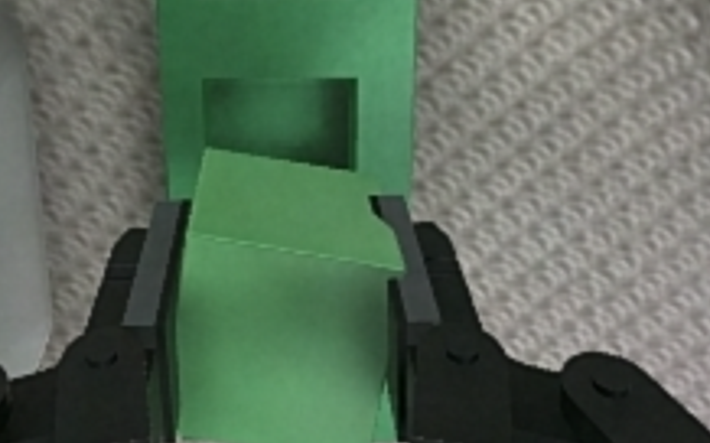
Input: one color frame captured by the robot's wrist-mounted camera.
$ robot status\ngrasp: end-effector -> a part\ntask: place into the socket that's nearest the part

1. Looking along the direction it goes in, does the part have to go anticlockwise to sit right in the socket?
Yes
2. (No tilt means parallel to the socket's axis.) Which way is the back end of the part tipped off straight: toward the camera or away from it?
The back end is tipped toward the camera.
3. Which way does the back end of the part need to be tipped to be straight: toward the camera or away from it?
The back end needs to be tipped away from the camera.
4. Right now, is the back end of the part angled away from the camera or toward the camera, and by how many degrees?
Toward the camera, 8 degrees
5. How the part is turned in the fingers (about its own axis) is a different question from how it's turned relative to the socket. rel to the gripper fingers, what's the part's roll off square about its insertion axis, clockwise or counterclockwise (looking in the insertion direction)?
clockwise
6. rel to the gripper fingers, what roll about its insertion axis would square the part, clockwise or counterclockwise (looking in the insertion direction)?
counterclockwise
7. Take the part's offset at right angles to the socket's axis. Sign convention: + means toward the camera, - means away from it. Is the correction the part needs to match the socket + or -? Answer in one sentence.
The correction is +.
